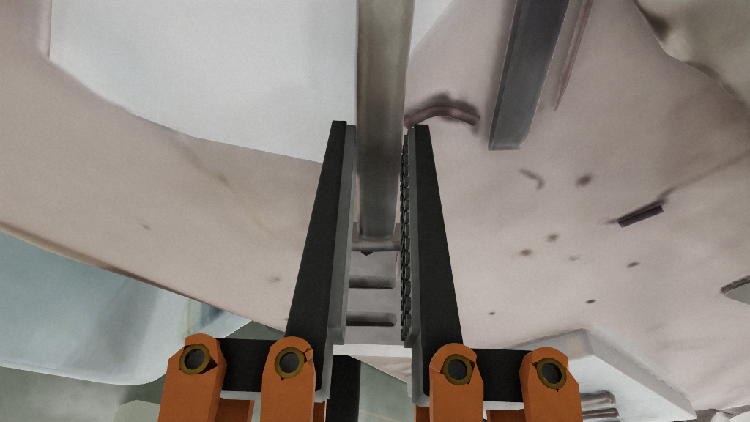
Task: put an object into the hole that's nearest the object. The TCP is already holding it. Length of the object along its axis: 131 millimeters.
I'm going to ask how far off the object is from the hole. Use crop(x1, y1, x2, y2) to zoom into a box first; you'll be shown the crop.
crop(280, 70, 560, 350)
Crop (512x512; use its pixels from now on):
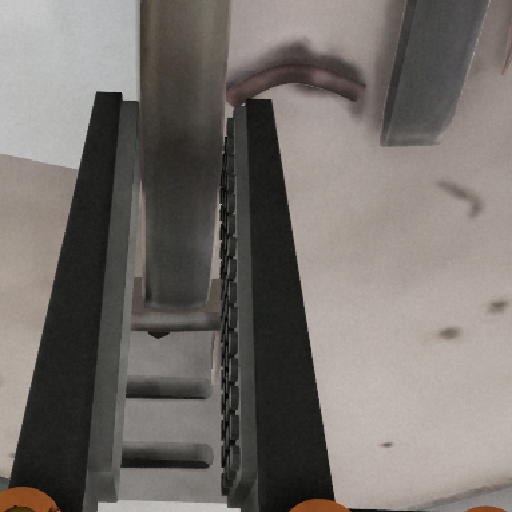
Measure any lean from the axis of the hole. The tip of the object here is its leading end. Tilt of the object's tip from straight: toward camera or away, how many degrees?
Toward, 7°
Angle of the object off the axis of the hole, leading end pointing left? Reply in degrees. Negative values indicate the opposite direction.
0
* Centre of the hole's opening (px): (155, 387)
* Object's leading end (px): (166, 381)
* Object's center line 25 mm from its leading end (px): (169, 318)
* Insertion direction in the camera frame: [-0.02, 0.63, 0.77]
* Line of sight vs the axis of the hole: 29°
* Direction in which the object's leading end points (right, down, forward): [-0.03, 0.72, 0.69]
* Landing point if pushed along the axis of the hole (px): (166, 387)
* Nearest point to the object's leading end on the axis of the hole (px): (155, 381)
